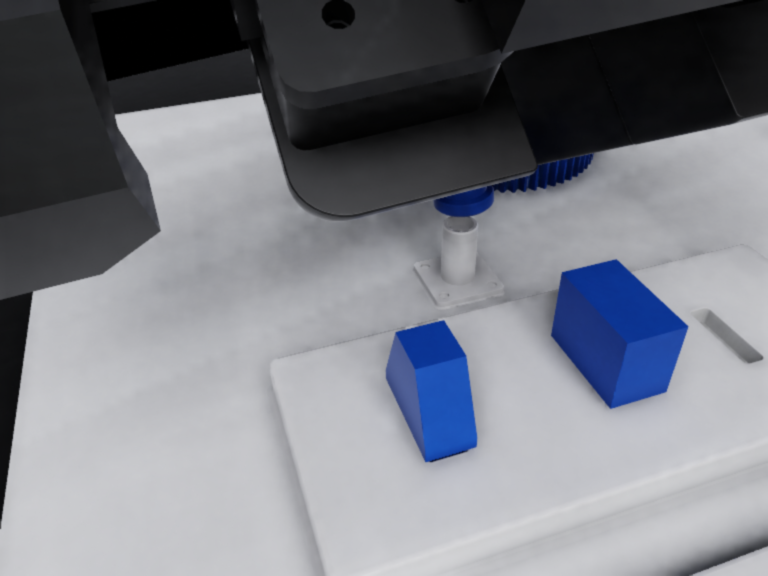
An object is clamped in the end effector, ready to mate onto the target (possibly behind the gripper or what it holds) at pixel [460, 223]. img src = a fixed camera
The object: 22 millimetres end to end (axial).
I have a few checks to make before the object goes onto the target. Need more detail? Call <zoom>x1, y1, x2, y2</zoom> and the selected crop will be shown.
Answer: <zoom>410, 170, 510, 270</zoom>
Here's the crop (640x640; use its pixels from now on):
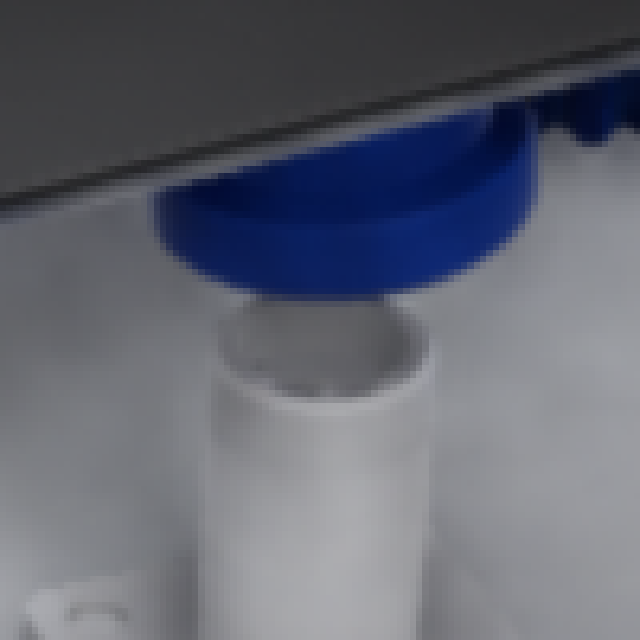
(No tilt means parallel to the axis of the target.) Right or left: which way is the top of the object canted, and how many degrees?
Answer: Left, 5 degrees
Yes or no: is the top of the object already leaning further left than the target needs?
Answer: yes
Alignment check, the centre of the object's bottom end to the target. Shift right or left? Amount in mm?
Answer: left, 0.5 mm
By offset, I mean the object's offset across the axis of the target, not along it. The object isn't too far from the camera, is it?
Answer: Yes, it is.
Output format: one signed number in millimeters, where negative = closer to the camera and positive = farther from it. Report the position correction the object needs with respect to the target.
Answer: -4.9
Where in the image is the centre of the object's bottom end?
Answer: [342, 205]
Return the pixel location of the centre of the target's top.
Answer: [322, 342]
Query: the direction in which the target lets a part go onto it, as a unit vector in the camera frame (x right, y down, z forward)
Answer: [0.03, 0.79, 0.62]
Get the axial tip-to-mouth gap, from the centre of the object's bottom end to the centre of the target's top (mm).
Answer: 2.8 mm
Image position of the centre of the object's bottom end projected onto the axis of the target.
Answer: [325, 275]
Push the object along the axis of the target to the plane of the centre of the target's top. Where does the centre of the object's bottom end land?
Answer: [339, 271]
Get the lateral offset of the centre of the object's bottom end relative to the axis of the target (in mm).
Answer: 4.9 mm
